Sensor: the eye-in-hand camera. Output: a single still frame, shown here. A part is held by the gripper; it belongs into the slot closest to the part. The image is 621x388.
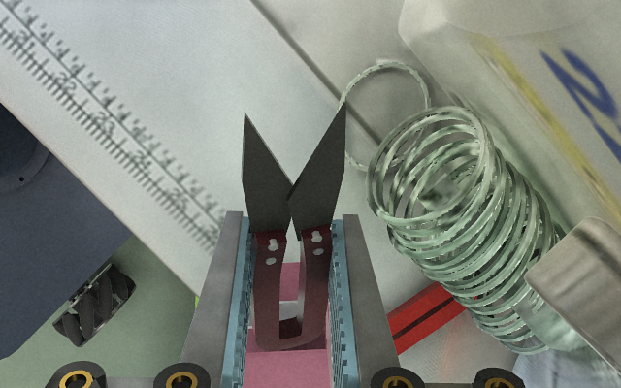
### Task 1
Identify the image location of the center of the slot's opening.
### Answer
x=271, y=314

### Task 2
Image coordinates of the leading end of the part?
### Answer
x=287, y=338

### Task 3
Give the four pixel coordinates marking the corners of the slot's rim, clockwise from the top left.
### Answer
x=238, y=305, x=304, y=302, x=304, y=323, x=236, y=326

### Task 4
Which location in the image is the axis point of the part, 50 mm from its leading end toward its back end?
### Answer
x=290, y=263

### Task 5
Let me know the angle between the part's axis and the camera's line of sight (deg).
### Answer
25°

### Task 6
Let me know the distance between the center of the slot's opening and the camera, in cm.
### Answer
24.3 cm

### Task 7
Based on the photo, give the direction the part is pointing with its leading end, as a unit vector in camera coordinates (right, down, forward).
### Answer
[-0.05, 0.62, 0.78]

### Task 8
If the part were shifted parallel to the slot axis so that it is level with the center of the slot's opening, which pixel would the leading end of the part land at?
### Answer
x=288, y=344

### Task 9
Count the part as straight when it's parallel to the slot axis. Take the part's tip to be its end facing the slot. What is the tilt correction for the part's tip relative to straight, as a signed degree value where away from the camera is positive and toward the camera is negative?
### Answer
-6°

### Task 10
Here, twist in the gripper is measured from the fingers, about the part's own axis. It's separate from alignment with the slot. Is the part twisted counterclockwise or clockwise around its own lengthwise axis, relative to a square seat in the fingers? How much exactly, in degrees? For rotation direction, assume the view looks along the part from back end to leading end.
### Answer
counterclockwise, 14°

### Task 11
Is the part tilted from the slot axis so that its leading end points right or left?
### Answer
left

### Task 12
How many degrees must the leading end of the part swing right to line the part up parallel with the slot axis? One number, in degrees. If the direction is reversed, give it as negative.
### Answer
5

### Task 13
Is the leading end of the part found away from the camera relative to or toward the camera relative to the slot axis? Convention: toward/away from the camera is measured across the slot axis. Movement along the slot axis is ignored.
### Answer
toward

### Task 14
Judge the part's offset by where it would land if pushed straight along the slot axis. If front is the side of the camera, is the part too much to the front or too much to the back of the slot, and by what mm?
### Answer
Too much to the front, 14.0 mm.

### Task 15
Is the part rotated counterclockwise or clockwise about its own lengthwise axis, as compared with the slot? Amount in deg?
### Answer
counterclockwise, 13°

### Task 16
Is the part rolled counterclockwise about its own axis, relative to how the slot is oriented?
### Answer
yes
